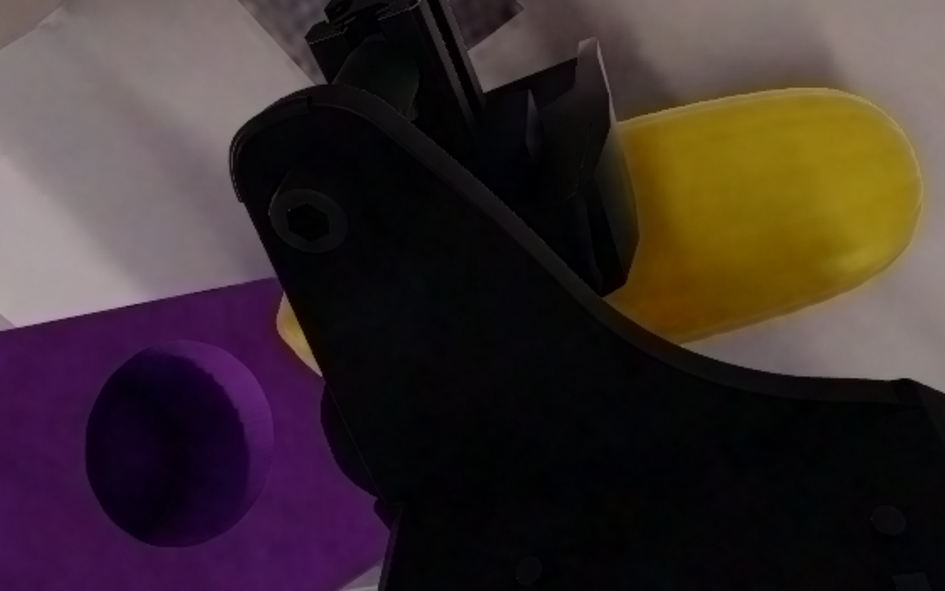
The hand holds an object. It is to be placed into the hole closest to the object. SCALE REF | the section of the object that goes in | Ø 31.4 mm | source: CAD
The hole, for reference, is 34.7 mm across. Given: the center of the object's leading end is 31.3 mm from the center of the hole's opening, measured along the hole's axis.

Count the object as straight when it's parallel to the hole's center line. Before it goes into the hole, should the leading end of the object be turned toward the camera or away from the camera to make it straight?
away
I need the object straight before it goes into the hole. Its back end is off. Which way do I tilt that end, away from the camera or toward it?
Toward the camera.
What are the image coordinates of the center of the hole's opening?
[188, 438]
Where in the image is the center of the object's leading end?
[279, 326]
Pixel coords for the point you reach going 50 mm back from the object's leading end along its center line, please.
[590, 245]
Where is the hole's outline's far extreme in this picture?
[269, 406]
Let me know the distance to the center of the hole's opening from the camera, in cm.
15.5 cm
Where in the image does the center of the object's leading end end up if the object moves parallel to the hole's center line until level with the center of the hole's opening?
[171, 369]
